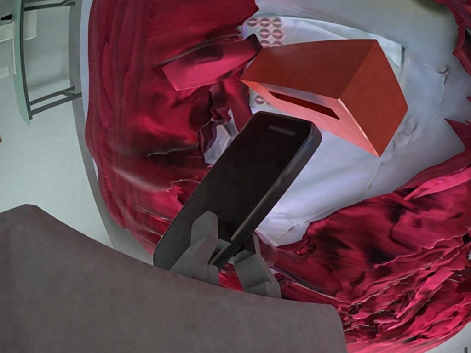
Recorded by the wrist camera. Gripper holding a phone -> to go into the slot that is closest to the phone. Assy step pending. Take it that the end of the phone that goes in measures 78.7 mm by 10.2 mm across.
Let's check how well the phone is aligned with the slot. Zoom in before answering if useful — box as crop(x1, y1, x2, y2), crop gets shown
crop(130, 20, 370, 260)
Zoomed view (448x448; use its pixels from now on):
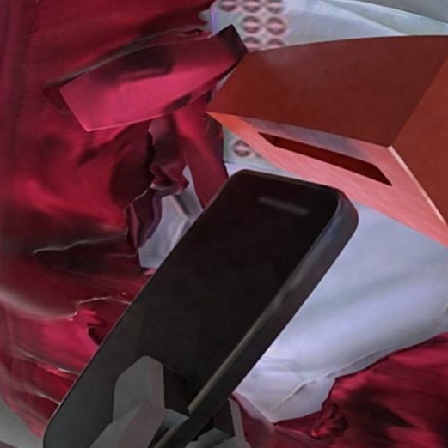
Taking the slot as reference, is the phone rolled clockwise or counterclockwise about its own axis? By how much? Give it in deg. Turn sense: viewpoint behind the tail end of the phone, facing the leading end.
1° counterclockwise
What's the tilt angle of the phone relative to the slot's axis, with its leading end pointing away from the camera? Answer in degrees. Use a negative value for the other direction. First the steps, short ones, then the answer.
If it were straight, the phone would be seen about 82° from end-on
It's seen about 73° from end-on
Its tail end leans 82 - 73 = 9° closer to the camera, so its leading end points farther from the camera
Answer: 9
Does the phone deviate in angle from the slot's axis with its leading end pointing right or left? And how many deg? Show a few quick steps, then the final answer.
Leading end at [291, 182]
50 mm back along its center line: [210, 288]
If it were straight, that would be at [215, 288]
The difference has a component of 3.8 px left
At about 2.67 px/mm, that's 3.8 / 2.67 = 1.4 mm
Its tail end leans asin(1.4 / 50) = 2° that way, so its leading end points right
Answer: 2° right
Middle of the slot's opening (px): [312, 152]
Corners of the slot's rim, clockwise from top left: [255, 131], [375, 164], [395, 187], [273, 145]
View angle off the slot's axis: 77°
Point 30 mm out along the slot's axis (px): [267, 215]
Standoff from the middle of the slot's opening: 14.4 mm
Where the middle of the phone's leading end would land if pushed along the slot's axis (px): [312, 152]
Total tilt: 9°
